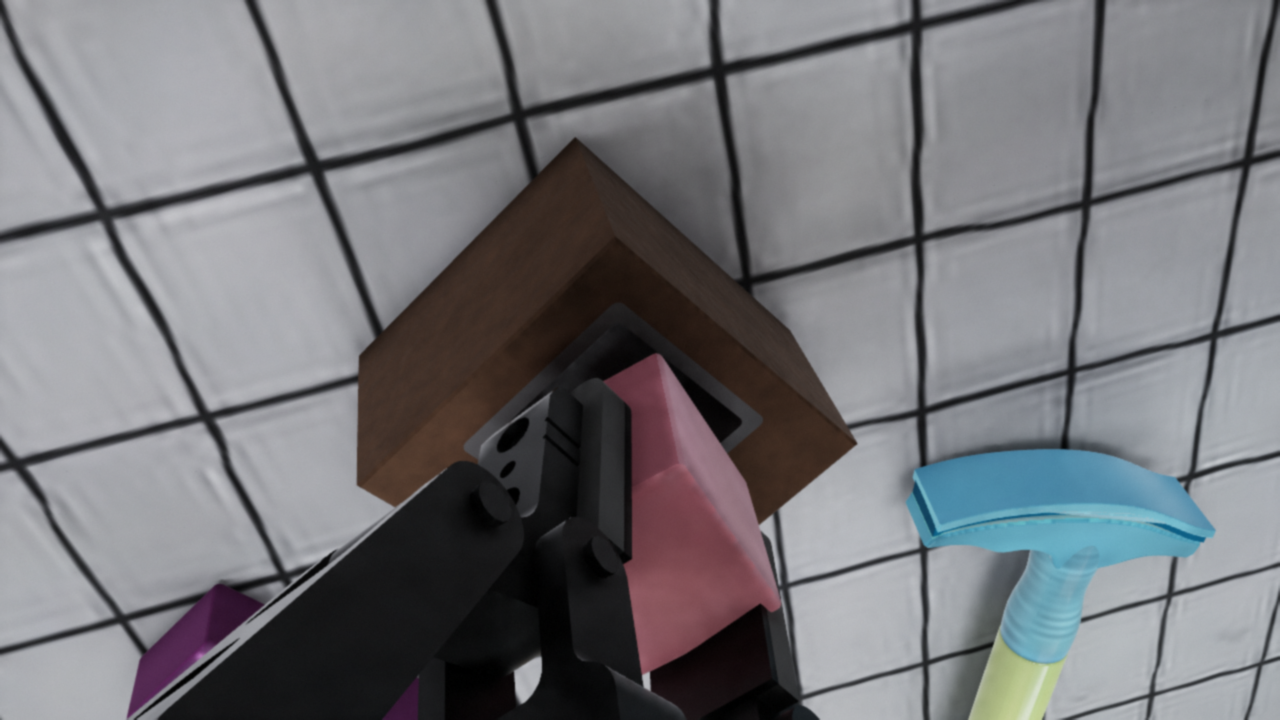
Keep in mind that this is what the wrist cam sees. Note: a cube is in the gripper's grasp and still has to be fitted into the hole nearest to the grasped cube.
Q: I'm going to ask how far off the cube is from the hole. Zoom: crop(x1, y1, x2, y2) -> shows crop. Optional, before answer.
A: crop(360, 160, 820, 620)
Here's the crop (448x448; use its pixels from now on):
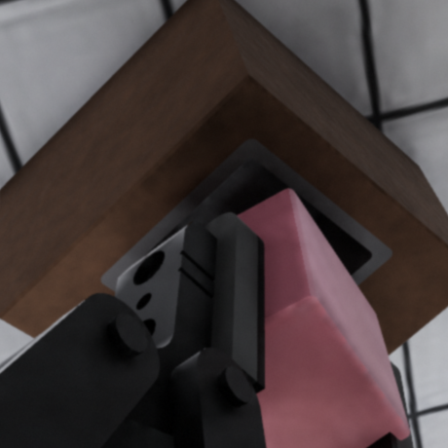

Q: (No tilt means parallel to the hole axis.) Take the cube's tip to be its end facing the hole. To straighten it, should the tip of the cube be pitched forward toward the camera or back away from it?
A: The tip should be pitched forward toward the camera.

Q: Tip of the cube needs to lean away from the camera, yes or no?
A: No

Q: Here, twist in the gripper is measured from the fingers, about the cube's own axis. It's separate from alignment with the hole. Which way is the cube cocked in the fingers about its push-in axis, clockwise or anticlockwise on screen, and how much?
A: clockwise, 10°

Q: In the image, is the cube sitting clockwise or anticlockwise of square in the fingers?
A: clockwise

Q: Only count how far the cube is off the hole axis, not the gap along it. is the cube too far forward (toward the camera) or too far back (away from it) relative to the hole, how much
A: too far back, 2.3 mm

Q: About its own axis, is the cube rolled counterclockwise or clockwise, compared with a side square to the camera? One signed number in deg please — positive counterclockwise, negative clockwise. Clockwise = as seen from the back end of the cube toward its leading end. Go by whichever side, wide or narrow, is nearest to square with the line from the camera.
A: 24

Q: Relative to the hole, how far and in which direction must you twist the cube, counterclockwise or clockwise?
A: Twist it 14° counterclockwise.

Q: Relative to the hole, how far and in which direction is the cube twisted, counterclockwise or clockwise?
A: It's twisted 14° clockwise.

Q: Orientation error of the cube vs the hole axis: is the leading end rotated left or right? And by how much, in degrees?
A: Right, 5°

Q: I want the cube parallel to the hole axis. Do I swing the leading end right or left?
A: Left

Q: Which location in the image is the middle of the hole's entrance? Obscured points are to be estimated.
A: [250, 266]

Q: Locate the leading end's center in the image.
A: [258, 292]

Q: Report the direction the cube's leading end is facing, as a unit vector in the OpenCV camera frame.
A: [-0.09, -0.49, 0.87]

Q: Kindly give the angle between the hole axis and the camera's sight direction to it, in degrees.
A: 39°

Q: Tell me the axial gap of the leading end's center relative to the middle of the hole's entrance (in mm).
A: 5.0 mm

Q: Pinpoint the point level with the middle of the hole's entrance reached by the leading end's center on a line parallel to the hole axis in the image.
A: [253, 275]
